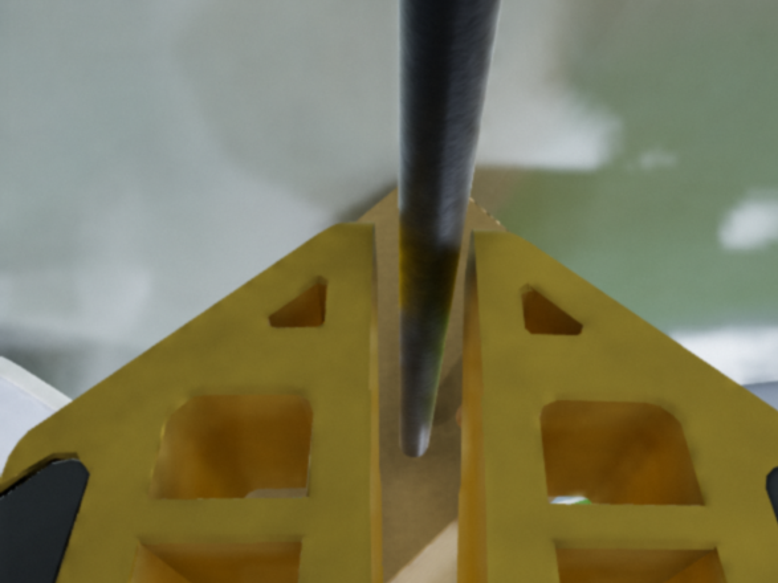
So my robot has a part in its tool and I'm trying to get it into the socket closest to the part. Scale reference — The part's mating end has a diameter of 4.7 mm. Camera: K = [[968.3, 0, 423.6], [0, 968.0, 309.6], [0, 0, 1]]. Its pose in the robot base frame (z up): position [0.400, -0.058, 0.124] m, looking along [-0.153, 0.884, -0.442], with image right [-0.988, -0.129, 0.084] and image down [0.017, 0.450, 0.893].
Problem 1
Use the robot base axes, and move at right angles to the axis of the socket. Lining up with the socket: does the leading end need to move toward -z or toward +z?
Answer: -z
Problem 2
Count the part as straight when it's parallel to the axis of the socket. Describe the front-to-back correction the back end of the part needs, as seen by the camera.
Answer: Leaning away from the camera
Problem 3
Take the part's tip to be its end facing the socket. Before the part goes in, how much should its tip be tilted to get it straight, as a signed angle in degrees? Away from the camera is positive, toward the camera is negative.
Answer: -4.0°
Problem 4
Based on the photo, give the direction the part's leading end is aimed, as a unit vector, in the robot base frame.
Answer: [-0.10, 0.99, -0.04]
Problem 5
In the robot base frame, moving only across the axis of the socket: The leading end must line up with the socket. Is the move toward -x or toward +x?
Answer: -x
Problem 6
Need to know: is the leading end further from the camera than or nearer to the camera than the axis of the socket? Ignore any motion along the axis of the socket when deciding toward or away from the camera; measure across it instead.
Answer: nearer
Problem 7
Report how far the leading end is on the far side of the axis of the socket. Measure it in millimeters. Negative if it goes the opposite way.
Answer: -2
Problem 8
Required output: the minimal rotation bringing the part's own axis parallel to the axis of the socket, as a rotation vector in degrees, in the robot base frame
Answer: [2, 1, 8]
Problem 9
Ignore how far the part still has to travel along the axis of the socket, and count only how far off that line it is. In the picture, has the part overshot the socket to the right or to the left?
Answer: It has overshot to the left.
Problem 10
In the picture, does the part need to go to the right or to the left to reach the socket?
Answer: It needs to go to the right.
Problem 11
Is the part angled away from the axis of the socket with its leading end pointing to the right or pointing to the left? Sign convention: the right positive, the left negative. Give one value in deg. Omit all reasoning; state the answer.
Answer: -7.7
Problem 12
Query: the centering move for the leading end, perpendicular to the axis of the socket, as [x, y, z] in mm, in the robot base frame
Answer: [-9.1, -2.3, -4.3]
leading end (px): [413, 445]
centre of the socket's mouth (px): [473, 416]
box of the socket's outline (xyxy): [455, 399, 491, 432]
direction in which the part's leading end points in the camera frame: [-0.03, 0.41, 0.91]
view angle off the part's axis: 16.1 degrees
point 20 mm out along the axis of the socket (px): [462, 366]
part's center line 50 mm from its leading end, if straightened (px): [352, 297]
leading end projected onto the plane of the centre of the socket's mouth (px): [415, 449]
